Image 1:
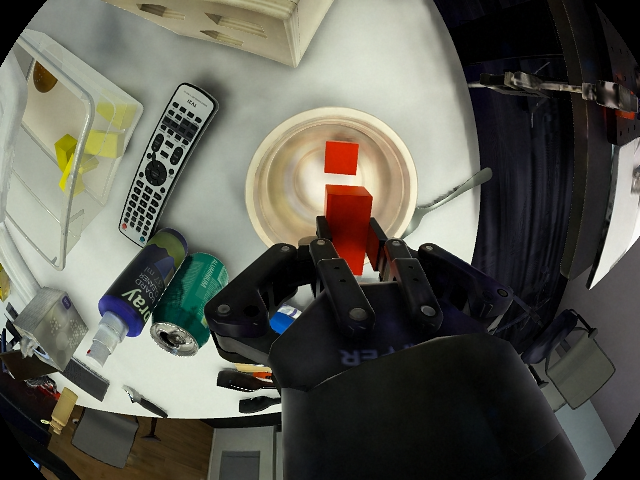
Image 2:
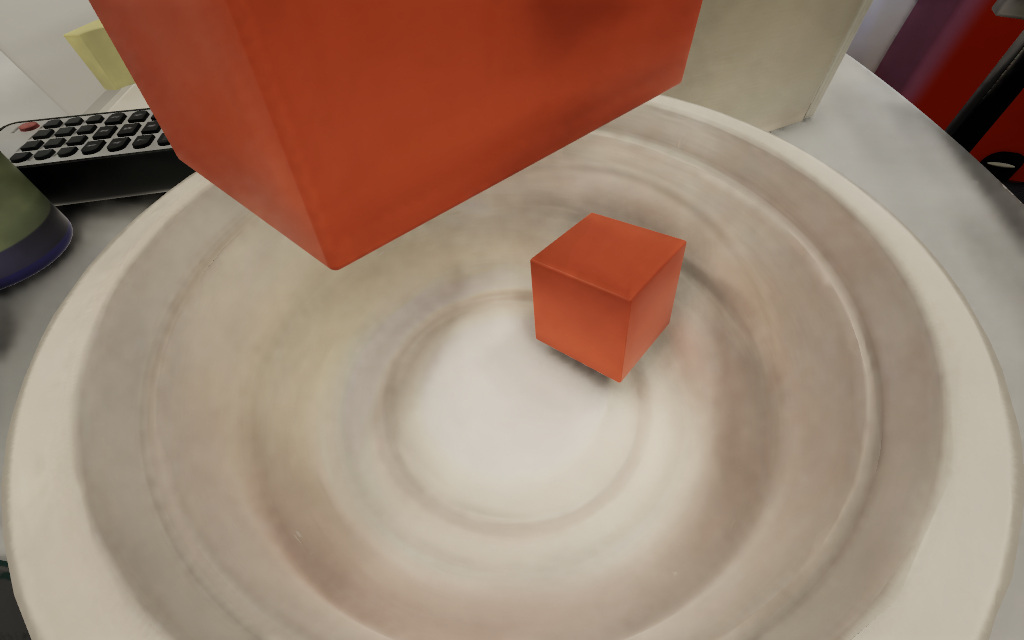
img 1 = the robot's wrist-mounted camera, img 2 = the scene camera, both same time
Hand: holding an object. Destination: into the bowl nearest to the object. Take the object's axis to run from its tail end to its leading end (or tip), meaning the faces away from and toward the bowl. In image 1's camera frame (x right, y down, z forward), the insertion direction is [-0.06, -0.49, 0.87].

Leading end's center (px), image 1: (341, 222)
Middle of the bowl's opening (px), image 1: (334, 198)
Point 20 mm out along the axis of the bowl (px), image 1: (337, 207)
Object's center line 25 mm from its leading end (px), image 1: (345, 235)
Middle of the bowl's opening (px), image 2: (507, 239)
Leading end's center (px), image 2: (473, 116)
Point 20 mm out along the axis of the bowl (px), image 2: (504, 137)
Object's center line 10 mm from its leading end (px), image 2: (467, 22)
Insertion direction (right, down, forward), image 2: [0.01, 0.65, 0.76]
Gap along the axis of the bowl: 28 mm
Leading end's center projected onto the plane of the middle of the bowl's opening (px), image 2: (486, 274)
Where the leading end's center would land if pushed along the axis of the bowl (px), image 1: (337, 209)

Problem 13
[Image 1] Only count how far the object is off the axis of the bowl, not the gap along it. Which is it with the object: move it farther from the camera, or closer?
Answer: Move it closer to the camera, 10 mm.

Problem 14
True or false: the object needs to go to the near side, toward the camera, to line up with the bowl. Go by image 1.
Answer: True

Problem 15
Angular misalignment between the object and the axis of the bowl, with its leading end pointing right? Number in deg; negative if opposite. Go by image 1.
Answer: 1

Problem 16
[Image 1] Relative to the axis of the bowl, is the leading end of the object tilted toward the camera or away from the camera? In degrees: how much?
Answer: Away, 5°

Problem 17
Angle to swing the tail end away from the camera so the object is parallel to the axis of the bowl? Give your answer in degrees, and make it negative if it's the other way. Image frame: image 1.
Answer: 5
